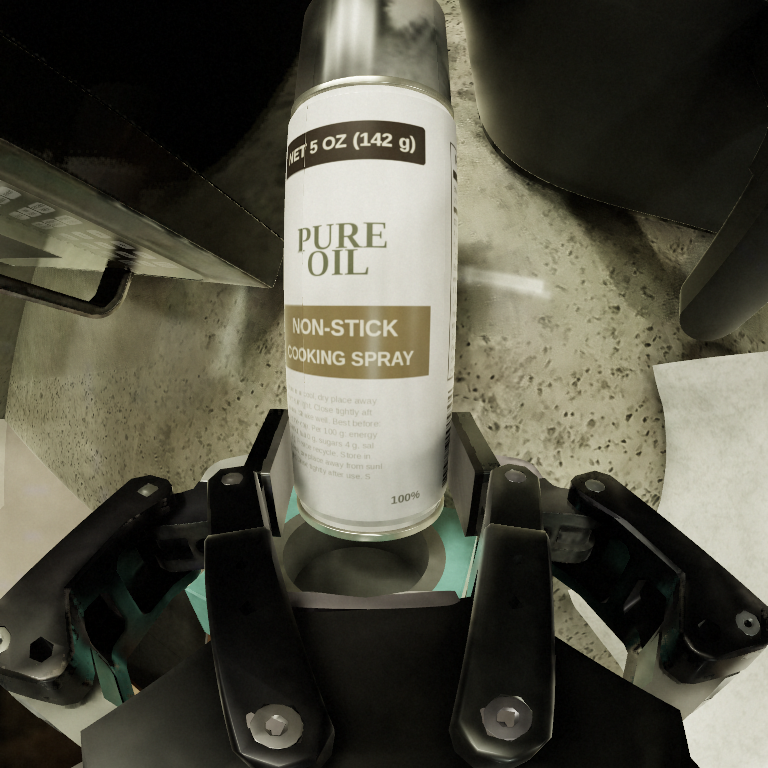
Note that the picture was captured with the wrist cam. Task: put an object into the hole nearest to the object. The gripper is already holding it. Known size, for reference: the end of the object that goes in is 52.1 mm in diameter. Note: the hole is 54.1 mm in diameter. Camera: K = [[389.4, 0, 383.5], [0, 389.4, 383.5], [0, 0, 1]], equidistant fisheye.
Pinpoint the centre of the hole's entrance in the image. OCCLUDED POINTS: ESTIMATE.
(355, 550)

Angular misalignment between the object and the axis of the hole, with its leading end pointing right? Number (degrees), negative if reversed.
-1

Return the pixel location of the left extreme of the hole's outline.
(283, 550)

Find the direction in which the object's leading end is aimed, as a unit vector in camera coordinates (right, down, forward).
[-0.01, 0.97, 0.23]

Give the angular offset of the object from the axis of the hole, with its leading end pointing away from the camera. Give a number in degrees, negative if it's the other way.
-6

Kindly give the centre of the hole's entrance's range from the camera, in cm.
14.8 cm

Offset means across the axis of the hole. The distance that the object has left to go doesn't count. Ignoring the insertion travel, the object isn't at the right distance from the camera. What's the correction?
Bring it closer to the camera.

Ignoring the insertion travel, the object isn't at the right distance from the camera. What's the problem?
It's too far from the camera.

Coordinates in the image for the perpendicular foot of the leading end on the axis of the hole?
(353, 506)

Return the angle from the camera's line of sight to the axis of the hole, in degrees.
47°

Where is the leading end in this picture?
(370, 499)

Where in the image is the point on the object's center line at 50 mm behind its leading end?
(370, 357)

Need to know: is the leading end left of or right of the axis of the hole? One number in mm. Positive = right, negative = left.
5.9

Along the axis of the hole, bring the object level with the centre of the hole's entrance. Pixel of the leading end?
(371, 543)

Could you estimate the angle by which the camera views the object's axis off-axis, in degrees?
60°

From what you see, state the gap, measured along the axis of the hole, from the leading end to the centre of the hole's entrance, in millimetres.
20.8 mm
